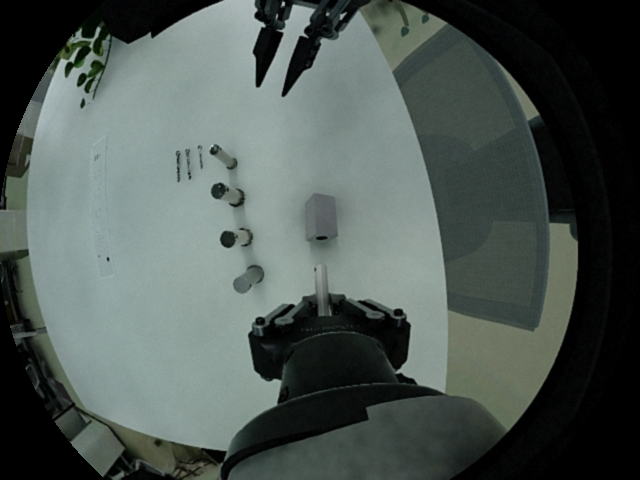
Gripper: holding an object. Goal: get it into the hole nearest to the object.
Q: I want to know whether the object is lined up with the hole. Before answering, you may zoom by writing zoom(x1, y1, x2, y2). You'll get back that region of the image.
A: zoom(250, 200, 380, 330)
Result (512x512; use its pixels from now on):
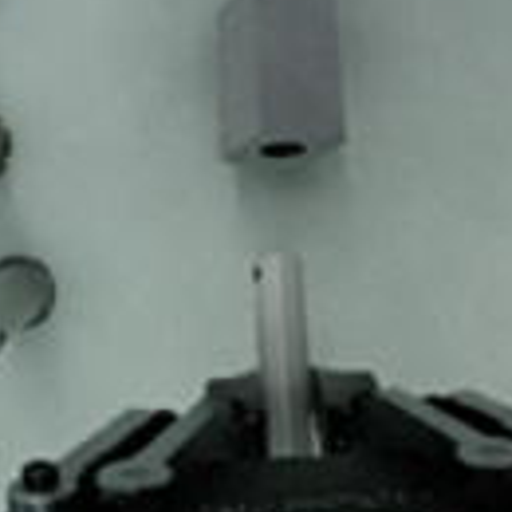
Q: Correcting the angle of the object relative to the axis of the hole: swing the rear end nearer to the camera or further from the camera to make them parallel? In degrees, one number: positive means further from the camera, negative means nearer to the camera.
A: +11
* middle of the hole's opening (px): x=282, y=150
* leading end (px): x=277, y=262
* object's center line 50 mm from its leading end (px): x=288, y=442
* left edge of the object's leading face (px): x=253, y=264
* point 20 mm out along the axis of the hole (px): x=286, y=216
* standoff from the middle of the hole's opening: 34.2 mm
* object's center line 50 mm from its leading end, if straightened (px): x=286, y=445
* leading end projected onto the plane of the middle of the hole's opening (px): x=272, y=145
